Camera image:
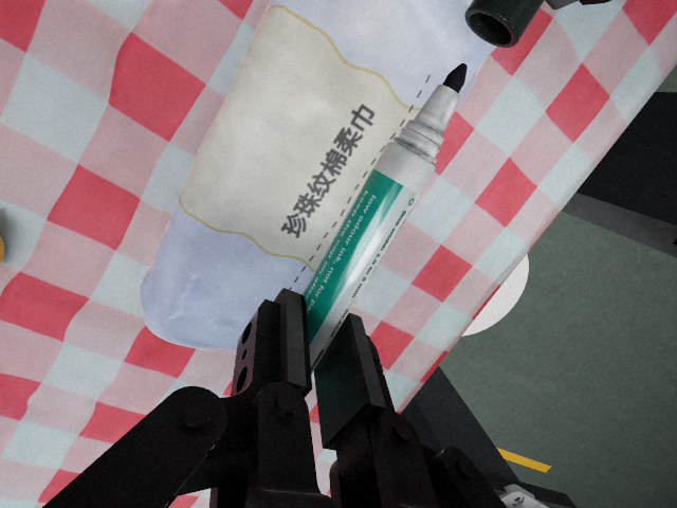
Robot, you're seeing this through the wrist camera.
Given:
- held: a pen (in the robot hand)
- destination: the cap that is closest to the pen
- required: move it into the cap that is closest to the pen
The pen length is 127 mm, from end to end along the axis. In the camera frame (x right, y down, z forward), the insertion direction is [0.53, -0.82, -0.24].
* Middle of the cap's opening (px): (490, 29)
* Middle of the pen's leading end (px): (464, 64)
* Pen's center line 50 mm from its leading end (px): (371, 224)
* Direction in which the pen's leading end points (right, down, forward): [0.48, -0.84, -0.24]
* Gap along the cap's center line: 11.5 mm
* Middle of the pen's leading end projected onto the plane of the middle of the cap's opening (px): (491, 23)

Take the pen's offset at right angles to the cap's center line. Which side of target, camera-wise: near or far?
Near.

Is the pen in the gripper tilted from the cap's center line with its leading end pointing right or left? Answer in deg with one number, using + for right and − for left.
-3.1

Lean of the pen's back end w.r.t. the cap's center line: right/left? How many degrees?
Right, 3.1 degrees
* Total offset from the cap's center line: 3.2 mm
